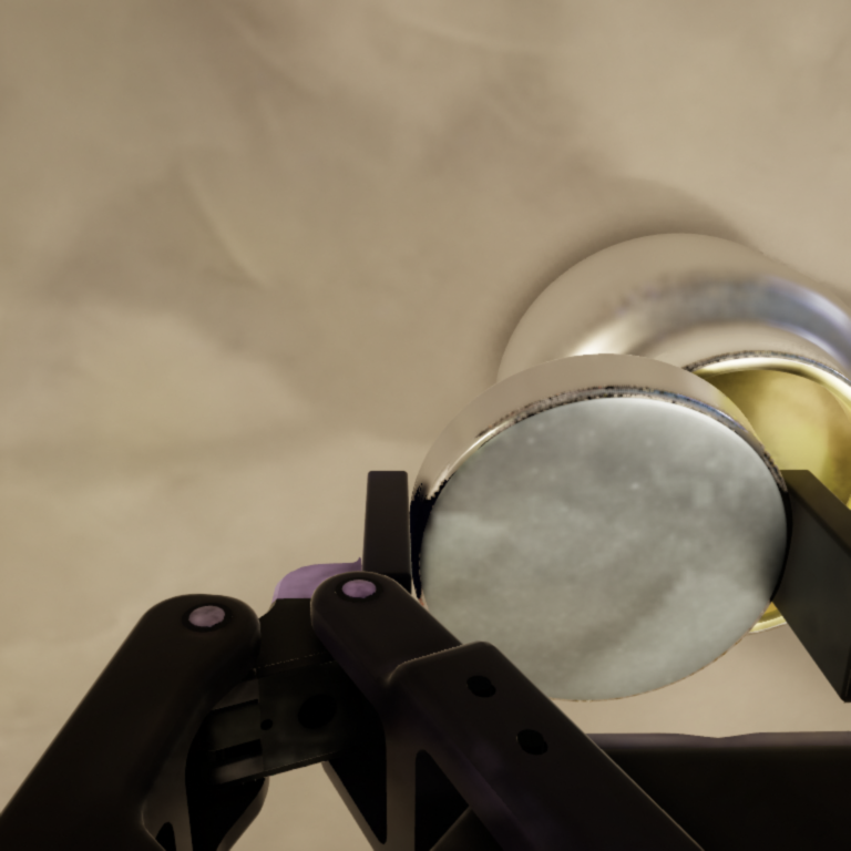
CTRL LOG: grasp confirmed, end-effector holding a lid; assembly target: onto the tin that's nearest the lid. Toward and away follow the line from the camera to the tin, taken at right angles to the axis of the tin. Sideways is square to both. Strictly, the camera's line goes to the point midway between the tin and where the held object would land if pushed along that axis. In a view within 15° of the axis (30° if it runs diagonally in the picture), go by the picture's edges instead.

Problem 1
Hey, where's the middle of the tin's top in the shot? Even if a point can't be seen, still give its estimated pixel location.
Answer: (740,504)
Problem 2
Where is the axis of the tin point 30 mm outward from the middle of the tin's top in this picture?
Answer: (804,588)
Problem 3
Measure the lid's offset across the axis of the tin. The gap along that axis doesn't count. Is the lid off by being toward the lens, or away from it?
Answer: Toward the lens, 16.1 mm.
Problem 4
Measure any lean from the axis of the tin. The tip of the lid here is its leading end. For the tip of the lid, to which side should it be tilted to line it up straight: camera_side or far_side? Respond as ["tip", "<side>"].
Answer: ["tip", "far_side"]
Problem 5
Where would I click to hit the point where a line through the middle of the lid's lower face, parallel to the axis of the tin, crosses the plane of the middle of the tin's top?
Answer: (582,502)
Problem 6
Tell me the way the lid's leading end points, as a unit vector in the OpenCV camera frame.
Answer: [-0.02, -0.46, 0.89]
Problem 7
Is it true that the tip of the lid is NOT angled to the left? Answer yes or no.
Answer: yes
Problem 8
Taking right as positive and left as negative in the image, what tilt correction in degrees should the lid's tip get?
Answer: -3°
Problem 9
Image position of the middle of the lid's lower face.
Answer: (588,517)
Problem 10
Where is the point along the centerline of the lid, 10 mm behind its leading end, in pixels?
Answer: (598,549)
